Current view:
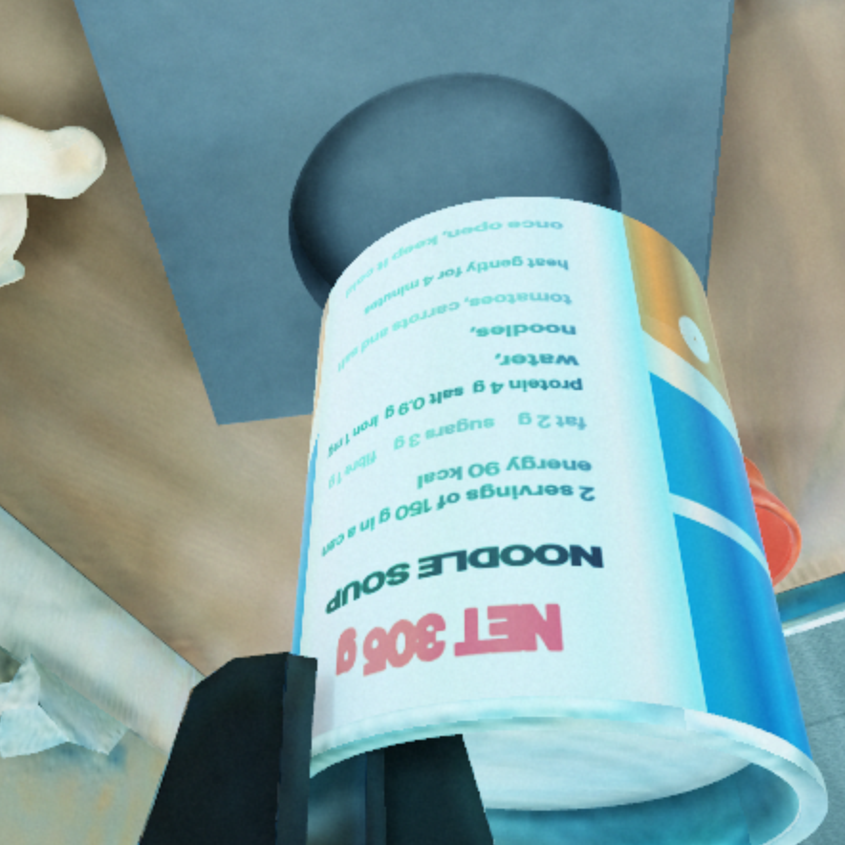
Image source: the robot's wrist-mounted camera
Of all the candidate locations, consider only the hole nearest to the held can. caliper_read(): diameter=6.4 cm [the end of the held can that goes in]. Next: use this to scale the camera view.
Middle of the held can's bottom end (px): [509, 341]
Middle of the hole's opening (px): [453, 230]
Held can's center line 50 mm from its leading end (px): [526, 610]
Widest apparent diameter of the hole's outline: 335 px
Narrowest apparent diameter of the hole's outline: 281 px
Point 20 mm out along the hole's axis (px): [462, 291]
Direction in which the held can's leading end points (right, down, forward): [0.05, -0.78, 0.62]
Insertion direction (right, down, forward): [0.00, -0.67, 0.74]
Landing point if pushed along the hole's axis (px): [486, 225]
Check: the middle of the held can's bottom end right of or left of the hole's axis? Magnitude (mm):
Right, 6.5 mm
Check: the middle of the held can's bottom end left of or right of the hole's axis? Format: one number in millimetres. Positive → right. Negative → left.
6.5
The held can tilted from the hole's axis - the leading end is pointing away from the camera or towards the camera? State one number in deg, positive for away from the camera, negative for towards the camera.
-9
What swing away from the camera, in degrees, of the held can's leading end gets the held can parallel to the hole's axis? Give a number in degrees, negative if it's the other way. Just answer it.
9
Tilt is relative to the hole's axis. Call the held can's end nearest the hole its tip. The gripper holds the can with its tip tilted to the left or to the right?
The tip is tilted to the right.
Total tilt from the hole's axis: 10 degrees
